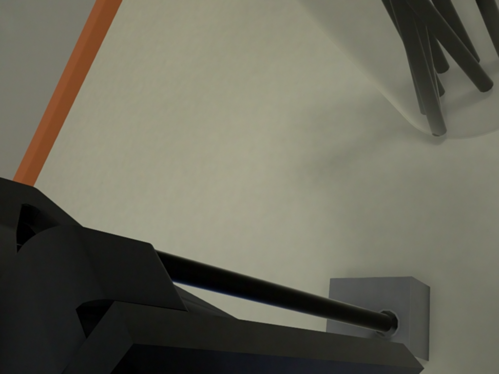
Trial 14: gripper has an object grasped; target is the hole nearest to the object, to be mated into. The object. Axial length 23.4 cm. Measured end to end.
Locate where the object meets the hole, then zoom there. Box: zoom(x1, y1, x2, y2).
zoom(330, 274, 430, 374)
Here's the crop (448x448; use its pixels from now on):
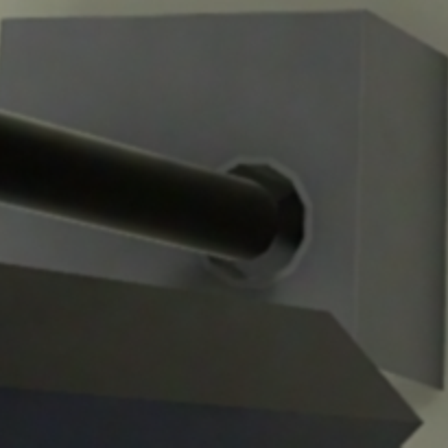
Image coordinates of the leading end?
[243, 220]
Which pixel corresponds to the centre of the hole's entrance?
[250, 221]
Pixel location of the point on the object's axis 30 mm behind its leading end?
[86, 179]
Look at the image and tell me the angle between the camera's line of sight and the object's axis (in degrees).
31.6 degrees
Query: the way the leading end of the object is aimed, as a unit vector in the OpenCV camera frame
[0.69, 0.30, 0.66]
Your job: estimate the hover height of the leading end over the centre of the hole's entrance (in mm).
11 mm
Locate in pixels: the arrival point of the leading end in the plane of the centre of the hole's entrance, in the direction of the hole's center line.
[286, 237]
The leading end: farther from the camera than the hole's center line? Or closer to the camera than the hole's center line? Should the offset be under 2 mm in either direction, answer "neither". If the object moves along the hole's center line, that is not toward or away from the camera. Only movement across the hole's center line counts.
Closer
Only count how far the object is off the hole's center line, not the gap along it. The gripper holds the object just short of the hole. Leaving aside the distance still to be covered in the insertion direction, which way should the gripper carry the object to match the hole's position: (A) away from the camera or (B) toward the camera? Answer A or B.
A
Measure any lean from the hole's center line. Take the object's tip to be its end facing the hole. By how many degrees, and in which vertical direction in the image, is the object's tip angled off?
3.9° up
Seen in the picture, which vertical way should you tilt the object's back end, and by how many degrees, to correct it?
Up, 3.9°
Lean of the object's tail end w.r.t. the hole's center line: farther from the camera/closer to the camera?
Farther
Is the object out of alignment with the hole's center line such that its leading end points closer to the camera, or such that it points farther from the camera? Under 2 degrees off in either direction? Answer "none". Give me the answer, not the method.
Closer
